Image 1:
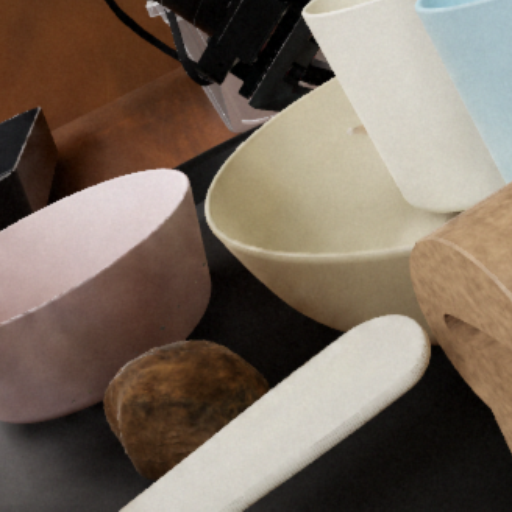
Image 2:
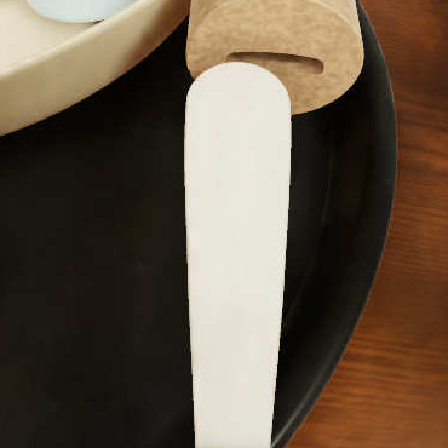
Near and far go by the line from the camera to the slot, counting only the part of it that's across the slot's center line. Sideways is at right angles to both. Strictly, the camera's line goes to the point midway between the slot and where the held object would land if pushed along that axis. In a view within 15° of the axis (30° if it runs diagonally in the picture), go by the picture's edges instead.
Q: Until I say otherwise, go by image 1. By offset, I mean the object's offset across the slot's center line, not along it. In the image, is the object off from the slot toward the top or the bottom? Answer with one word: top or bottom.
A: top
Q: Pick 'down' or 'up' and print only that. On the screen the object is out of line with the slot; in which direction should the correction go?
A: down
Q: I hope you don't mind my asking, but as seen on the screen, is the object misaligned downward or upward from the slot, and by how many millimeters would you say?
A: Upward, 9.0 mm
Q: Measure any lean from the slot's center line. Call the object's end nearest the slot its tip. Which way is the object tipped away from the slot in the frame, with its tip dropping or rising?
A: rising
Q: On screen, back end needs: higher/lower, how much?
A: Higher, 5°
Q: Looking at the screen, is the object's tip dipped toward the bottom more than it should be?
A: No
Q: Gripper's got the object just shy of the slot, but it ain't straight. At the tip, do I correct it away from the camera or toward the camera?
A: Away
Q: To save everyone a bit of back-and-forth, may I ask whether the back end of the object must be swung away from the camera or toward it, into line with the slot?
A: Toward
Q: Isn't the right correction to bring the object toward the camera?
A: Yes
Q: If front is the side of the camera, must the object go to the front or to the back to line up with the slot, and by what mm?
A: To the front, 4.2 mm.
